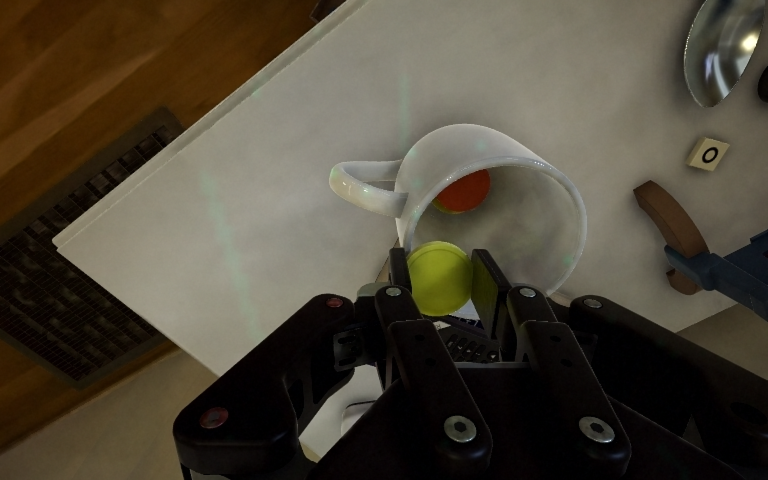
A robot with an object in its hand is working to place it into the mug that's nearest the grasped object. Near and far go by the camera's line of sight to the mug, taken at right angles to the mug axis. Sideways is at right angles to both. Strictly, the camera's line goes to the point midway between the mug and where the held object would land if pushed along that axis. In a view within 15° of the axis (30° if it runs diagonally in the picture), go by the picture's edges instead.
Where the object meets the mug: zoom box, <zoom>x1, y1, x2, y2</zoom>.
<zoom>200, 0, 650, 450</zoom>
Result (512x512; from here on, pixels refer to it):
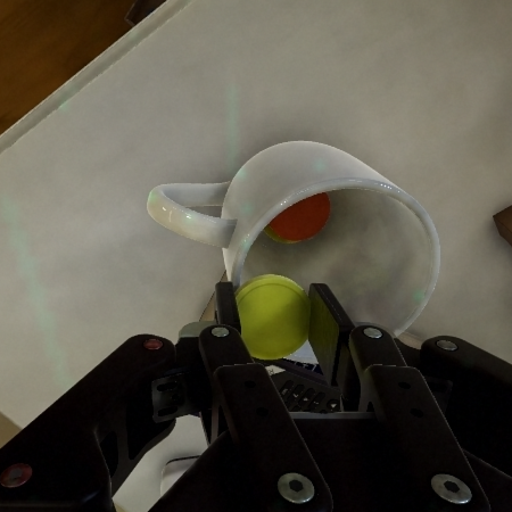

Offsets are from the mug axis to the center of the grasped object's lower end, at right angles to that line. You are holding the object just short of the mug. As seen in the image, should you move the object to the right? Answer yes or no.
Yes

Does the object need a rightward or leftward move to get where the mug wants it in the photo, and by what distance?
Rightward, 28.8 mm

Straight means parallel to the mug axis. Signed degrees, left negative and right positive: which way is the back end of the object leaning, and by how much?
+5°

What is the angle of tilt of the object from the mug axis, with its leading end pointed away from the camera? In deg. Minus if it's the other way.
13

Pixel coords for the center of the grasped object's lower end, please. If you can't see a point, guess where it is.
(268, 315)

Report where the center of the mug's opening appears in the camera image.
(335, 282)

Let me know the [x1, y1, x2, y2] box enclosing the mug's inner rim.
[239, 189, 432, 358]

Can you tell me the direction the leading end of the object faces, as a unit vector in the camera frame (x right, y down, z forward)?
[-0.04, -0.23, 0.97]

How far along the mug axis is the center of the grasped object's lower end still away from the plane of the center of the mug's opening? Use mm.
5.5 mm

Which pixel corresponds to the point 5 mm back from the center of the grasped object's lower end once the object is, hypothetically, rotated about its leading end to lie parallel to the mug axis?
(270, 322)

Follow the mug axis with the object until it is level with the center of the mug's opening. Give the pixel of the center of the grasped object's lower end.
(266, 307)

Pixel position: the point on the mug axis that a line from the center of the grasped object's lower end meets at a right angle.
(340, 289)
